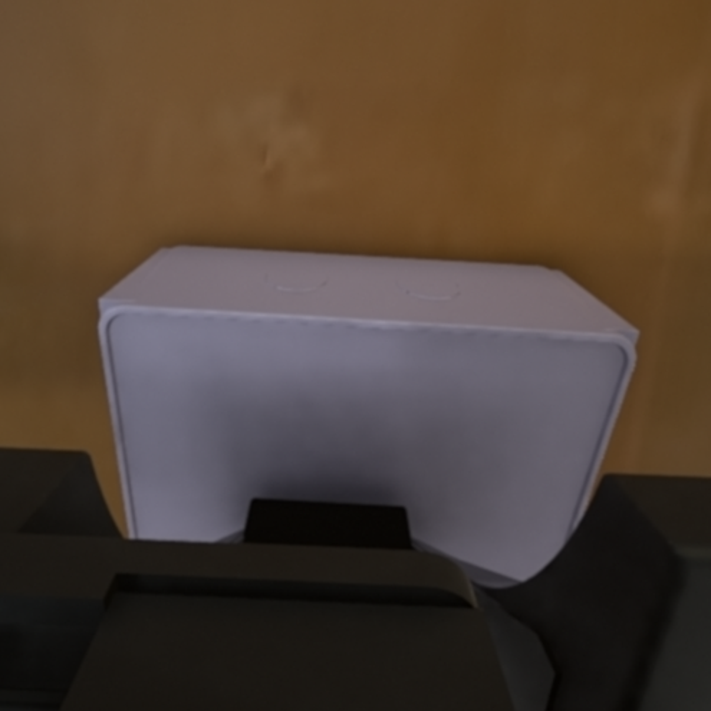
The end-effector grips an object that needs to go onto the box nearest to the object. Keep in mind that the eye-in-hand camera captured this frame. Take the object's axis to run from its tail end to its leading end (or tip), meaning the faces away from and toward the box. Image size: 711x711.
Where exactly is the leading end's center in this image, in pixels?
(327, 527)
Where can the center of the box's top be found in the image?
(348, 505)
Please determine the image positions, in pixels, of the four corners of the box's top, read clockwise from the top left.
(103, 309), (633, 341), (529, 650), (148, 621)
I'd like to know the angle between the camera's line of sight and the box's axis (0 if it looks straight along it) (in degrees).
50°
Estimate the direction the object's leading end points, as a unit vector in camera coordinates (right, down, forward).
[0.04, -0.35, 0.94]
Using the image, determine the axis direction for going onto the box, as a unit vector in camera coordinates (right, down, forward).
[0.04, -0.34, 0.94]
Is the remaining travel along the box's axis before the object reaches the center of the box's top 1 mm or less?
no
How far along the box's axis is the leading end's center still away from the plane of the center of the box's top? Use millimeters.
3 mm
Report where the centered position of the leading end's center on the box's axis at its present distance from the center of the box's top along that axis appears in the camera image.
(349, 514)
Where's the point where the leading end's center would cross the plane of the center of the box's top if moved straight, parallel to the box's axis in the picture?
(327, 518)
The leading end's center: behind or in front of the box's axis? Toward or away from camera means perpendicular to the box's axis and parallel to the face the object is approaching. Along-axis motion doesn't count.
behind
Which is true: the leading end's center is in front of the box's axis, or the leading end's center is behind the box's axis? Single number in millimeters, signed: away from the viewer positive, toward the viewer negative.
6
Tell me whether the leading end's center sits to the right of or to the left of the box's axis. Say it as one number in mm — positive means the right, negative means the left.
-7
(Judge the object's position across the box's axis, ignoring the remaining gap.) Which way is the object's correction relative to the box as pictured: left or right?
Right
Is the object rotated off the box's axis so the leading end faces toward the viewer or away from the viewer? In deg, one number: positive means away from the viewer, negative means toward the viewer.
-1
